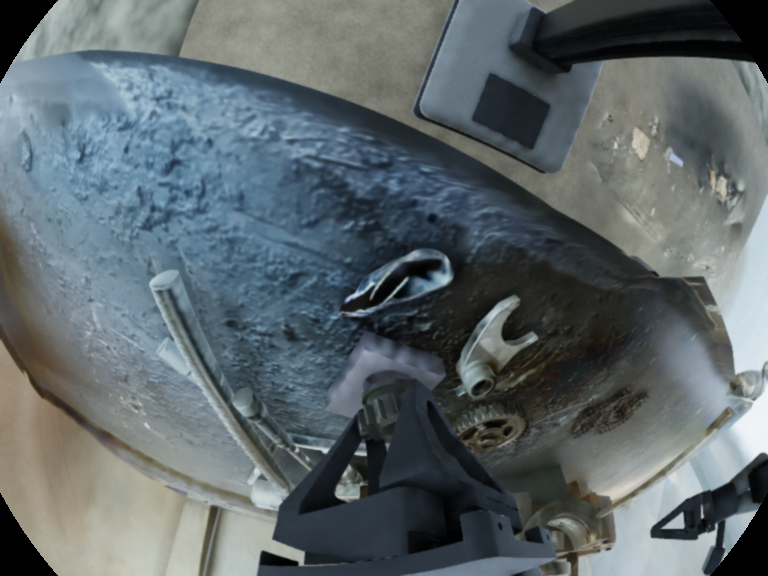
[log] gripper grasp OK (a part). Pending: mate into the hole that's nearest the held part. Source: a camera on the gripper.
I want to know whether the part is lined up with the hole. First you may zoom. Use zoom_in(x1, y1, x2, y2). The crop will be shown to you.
zoom_in(330, 320, 460, 450)
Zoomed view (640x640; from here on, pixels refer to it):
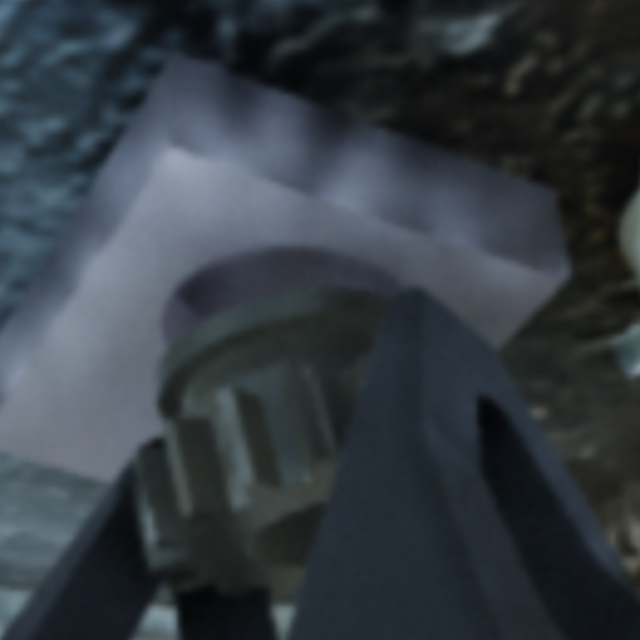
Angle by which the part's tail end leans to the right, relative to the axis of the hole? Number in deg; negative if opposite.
+12.2
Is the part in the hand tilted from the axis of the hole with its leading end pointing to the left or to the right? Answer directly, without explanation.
Left
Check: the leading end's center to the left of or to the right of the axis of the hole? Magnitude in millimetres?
0.7 mm left
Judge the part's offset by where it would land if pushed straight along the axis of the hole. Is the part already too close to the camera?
Yes
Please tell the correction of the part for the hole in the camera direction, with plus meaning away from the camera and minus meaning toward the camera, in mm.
+6.8 mm
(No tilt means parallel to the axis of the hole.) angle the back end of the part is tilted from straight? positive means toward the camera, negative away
-8.9°
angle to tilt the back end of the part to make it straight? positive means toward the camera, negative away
+8.9°
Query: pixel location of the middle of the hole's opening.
(289, 329)
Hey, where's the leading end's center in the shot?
(283, 360)
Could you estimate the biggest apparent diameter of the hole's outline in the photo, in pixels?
255
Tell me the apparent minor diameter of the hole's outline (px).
156
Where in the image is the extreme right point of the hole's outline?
(416, 325)
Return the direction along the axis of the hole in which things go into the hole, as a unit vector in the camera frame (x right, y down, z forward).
[0.00, -0.54, 0.84]
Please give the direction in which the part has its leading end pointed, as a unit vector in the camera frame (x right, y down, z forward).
[-0.22, -0.64, 0.73]
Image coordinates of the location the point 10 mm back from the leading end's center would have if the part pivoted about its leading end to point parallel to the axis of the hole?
(285, 431)
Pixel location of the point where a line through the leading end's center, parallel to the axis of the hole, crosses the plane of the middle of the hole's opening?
(282, 294)
